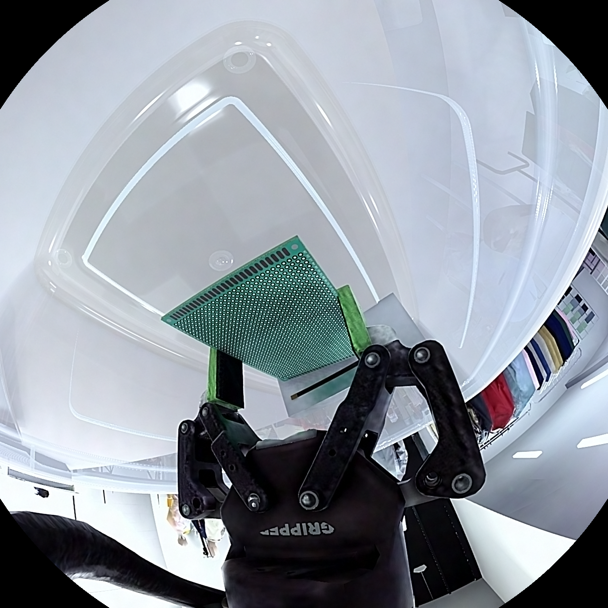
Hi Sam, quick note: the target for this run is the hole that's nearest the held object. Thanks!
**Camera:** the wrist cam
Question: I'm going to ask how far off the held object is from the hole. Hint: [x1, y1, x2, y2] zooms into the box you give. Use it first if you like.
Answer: [180, 210, 440, 470]
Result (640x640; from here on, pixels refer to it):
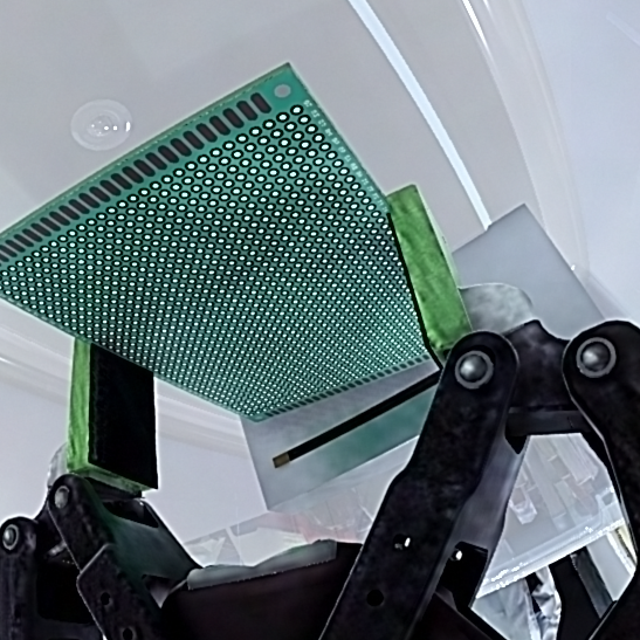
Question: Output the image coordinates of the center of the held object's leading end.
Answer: (362, 383)
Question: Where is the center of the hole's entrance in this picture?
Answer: (392, 402)
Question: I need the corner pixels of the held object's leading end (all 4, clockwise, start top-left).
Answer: (256, 418), (479, 335), (480, 340), (256, 422)
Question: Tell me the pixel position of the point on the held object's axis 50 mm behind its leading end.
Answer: (285, 329)
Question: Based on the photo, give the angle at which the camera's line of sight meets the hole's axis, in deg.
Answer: 25.1°
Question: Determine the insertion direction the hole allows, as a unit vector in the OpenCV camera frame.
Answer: [0.47, 0.46, 0.75]
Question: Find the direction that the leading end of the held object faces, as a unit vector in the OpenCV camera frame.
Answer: [0.46, 0.47, 0.75]
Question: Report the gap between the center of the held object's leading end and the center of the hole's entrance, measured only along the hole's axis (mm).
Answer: 10 mm
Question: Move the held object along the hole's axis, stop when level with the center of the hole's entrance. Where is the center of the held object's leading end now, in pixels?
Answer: (374, 391)
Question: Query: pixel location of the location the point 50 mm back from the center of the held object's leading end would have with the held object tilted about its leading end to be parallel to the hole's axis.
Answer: (283, 331)
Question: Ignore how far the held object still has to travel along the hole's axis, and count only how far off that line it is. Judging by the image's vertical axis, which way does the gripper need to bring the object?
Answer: Down
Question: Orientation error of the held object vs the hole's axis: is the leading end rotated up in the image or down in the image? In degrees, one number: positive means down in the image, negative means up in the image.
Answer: 0.4
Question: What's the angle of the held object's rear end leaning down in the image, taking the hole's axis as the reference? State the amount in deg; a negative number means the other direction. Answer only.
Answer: -0.4
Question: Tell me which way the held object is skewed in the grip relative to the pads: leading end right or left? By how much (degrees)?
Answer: right, 0.1°
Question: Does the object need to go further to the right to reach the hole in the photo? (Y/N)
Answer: Y
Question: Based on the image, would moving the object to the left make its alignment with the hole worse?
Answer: Yes
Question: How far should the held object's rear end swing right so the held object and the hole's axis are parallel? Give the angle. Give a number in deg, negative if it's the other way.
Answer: -0.8
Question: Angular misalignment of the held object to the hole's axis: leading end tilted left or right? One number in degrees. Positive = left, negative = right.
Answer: 0.8
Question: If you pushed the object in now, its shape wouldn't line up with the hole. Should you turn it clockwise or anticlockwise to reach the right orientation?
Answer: Turn it anticlockwise.
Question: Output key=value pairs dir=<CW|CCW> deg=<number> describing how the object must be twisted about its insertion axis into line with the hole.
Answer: dir=CCW deg=8.9
